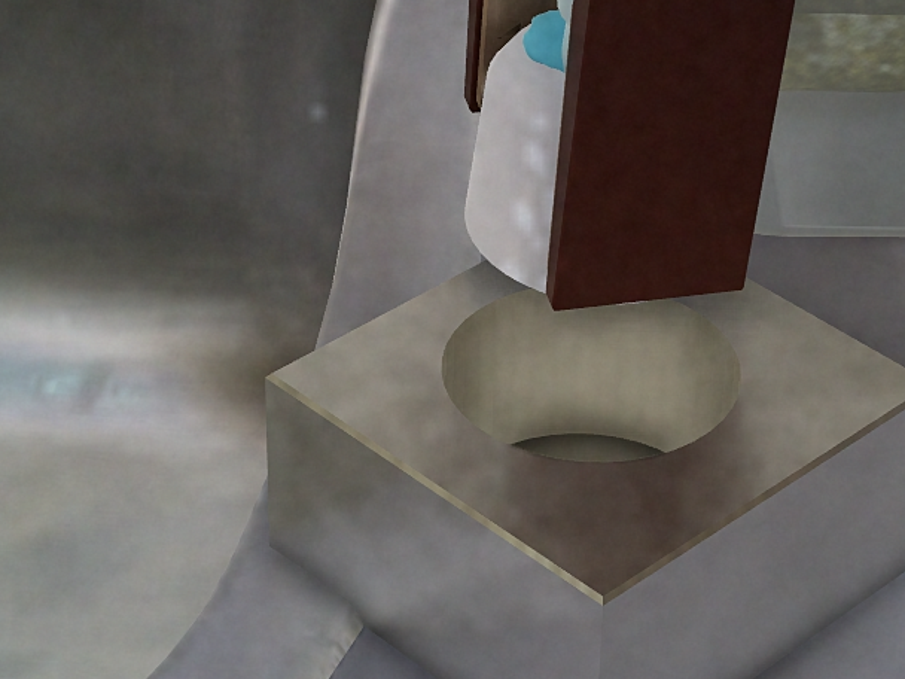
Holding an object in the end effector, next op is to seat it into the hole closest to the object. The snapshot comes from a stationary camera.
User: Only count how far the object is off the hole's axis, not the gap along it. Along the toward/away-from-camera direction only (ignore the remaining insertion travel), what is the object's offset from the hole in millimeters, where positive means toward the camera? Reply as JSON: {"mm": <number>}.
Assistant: {"mm": -25.6}

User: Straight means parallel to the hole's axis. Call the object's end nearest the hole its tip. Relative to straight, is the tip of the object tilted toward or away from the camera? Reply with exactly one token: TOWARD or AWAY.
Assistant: AWAY

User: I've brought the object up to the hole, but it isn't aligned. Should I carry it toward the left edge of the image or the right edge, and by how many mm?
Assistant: The right edge, 1.2 mm

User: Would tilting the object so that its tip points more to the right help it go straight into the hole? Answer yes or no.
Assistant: yes
